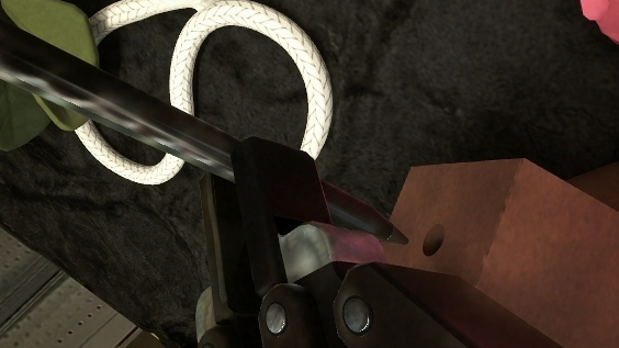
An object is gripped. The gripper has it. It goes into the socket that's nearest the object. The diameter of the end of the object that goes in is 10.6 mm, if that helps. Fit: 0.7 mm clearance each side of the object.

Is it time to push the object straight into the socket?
Not yet. Swing the object's back end 18 degrees to the far side, pivoting on its leading end. Shift the object 4 mm toward the top of the picture and 13 mm to the far side. Then slide it straight in.
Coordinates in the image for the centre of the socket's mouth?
[433, 239]
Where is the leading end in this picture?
[406, 241]
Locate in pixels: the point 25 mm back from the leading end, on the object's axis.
[348, 214]
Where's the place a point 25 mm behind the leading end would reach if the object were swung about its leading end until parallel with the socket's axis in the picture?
[337, 208]
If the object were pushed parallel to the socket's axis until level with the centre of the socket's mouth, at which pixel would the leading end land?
[446, 260]
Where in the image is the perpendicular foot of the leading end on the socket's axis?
[395, 221]
